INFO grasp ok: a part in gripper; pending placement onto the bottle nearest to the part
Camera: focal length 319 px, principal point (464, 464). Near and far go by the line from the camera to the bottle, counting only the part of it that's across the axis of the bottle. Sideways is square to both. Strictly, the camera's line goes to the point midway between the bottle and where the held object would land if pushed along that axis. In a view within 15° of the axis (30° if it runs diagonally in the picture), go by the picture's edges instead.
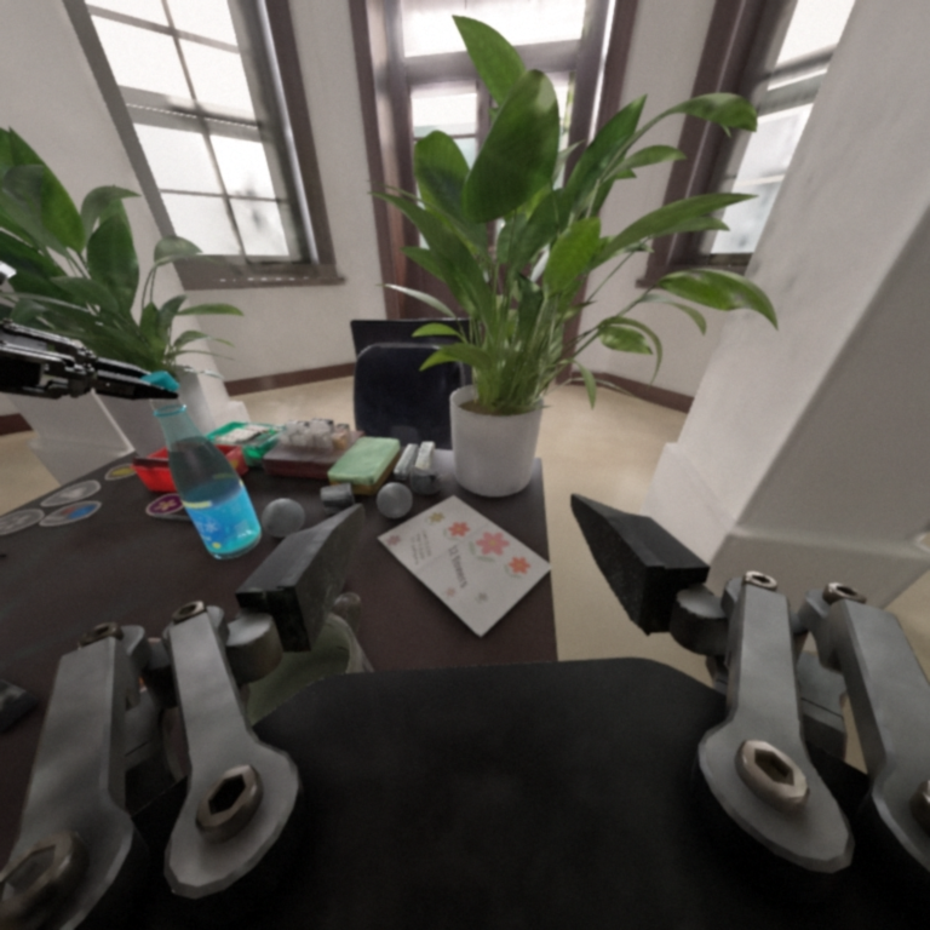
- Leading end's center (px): (163, 391)
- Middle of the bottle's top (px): (163, 397)
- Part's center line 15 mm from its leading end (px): (152, 379)
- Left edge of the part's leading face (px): (147, 398)
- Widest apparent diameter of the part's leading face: 35 px
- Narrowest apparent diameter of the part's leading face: 10 px
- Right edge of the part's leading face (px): (179, 385)
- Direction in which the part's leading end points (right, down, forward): [0.11, 0.70, 0.70]
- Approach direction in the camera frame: [0.00, 0.84, 0.54]
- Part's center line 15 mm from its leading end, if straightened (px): (156, 378)
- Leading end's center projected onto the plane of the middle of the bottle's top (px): (166, 396)
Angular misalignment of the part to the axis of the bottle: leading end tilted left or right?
Right
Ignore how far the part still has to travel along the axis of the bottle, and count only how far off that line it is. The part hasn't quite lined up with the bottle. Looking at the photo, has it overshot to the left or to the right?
It has overshot to the right.
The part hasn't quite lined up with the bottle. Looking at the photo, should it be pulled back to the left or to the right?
It should be pulled back to the left.
